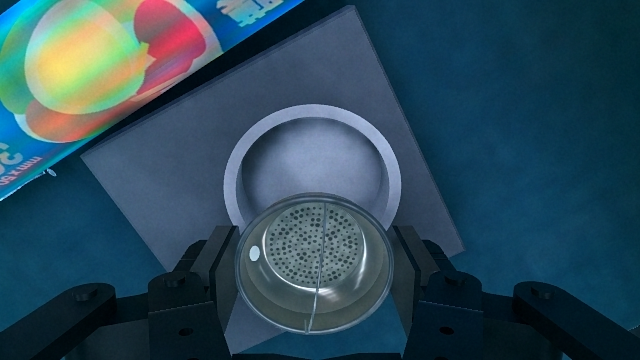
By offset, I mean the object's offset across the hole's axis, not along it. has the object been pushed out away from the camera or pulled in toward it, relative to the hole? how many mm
pushed out away from the camera, 12.6 mm
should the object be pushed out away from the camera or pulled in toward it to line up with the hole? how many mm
pulled in toward the camera, 12.6 mm
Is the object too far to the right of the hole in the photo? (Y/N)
N
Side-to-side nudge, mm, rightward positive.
0.9 mm
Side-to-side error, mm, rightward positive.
-0.9 mm
